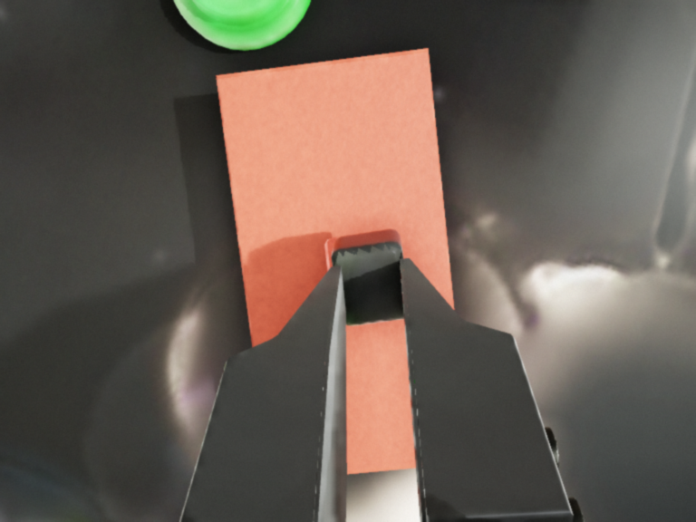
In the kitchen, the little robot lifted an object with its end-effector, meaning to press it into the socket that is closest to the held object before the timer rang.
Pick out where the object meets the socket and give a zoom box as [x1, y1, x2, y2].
[290, 160, 480, 350]
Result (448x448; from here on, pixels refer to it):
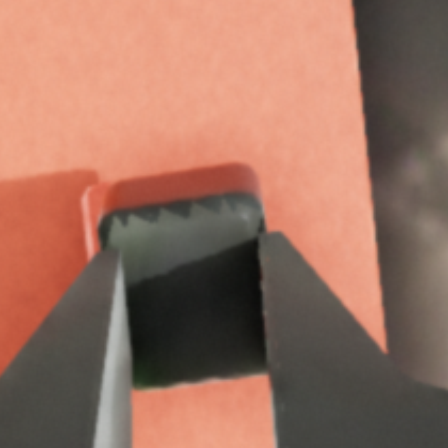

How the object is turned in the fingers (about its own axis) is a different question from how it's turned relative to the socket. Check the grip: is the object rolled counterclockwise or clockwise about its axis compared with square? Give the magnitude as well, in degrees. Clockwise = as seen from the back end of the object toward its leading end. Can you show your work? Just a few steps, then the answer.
Across its leading end, its midline runs from [117, 262] to [267, 239]
Square in the fingers, that would run from [116, 256] to [268, 245]
So it's rolled about 4° counterclockwise
Final answer: counterclockwise, 4°

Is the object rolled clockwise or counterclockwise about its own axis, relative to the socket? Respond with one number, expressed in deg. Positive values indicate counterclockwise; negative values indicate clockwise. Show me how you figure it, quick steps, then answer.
Across its leading end, its midline runs from [117, 262] to [267, 239]
Matched to the socket, that would run from [116, 259] to [268, 242]
So it's rolled about 3° counterclockwise
Final answer: 3

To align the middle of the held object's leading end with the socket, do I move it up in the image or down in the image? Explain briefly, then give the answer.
Leading end at [192, 251], socket at [168, 265]
Gap along the axis ≈ 15.9 mm
Pushed straight in, it lands at [194, 229]
Its miss has a component of 36.6 px up in the image
Scale that way ≈ 11.28 px/mm
Offset = 36.6 / 11.28 = 3.2 mm
Final answer: down

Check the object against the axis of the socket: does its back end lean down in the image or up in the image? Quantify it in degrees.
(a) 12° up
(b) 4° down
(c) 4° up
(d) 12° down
d

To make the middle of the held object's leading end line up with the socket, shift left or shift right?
left

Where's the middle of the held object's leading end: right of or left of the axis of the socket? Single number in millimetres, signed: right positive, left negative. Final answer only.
2.3

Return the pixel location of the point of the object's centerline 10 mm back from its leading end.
[191, 296]

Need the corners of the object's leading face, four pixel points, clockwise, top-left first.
[101, 177], [255, 153], [280, 322], [132, 343]

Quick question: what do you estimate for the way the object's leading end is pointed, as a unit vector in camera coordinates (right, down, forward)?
[0.04, -0.31, 0.95]

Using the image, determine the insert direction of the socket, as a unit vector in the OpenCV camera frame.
[0.05, -0.11, 0.99]

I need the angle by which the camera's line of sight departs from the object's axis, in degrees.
19°

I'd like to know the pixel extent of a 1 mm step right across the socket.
11.3

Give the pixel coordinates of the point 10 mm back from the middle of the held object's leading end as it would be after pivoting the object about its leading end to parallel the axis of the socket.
[190, 267]
